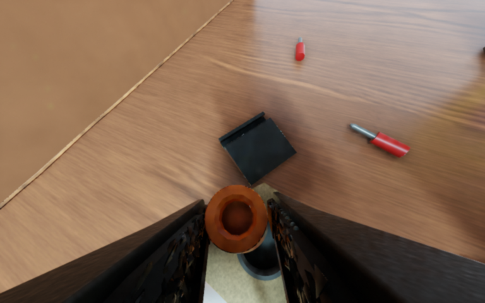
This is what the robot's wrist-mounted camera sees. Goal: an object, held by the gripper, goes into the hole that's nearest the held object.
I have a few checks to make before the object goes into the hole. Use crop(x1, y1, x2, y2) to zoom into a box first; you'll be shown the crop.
crop(160, 133, 330, 303)
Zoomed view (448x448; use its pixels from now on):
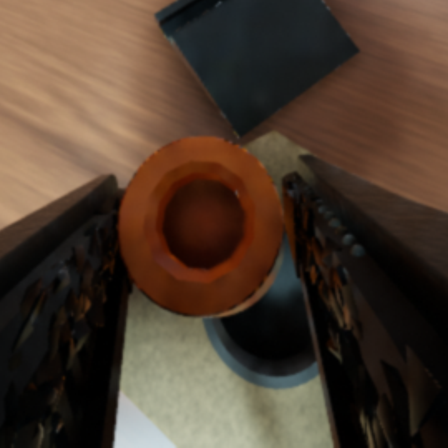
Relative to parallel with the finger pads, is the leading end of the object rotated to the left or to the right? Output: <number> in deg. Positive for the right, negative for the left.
1
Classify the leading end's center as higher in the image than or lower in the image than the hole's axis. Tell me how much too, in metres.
higher, 0.0128 m
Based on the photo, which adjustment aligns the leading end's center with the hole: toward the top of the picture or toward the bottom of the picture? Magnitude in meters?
down, 0.0128 m
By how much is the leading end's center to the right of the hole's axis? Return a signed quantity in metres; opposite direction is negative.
-0.0122
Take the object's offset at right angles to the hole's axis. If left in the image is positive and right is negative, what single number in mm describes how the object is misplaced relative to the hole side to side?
+12.2 mm
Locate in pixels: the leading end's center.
(214, 231)
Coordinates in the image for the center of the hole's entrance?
(272, 295)
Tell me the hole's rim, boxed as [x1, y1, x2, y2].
[208, 225, 337, 377]
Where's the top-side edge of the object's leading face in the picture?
(214, 160)
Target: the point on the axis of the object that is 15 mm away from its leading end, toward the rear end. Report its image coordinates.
(207, 225)
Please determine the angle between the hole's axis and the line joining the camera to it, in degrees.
4°
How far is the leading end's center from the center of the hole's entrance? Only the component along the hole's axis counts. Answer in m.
Hard to tell when looking along the axis: probably 0.0110 to 0.0230 m. A side view would settle it.
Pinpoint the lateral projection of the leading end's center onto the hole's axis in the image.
(276, 304)
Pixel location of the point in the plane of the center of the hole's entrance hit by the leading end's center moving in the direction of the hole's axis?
(221, 236)
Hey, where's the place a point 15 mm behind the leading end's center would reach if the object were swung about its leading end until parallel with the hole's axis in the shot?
(206, 226)
